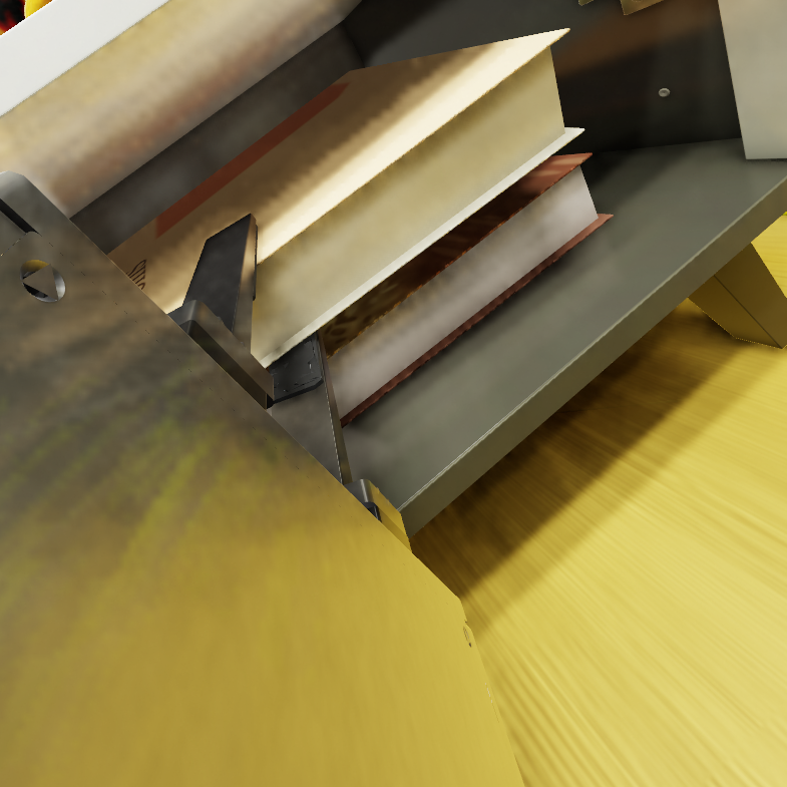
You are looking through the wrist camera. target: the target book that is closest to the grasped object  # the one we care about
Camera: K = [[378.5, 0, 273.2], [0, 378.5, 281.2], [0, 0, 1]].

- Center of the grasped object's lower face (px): (283, 244)
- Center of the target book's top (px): (324, 274)
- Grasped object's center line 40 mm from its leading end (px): (245, 190)
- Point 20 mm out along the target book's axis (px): (309, 252)
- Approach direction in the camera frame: [0.56, 0.77, 0.32]
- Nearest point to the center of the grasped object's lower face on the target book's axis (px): (291, 225)
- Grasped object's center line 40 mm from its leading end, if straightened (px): (244, 188)
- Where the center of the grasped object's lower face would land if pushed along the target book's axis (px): (320, 297)
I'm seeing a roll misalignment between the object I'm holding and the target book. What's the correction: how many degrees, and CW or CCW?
3° CCW
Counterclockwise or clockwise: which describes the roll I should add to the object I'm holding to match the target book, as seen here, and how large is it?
Counterclockwise, 3°.
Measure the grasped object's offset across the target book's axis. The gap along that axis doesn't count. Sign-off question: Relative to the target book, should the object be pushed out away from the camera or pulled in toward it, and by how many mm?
Out away from the camera, 27.9 mm
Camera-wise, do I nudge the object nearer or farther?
farther
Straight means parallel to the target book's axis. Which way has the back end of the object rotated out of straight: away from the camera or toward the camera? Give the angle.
Toward the camera, 11°
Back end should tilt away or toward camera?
away
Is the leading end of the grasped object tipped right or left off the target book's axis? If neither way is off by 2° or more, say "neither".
neither
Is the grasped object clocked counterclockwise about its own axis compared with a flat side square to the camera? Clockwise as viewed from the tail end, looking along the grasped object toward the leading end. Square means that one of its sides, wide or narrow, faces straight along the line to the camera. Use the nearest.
Yes
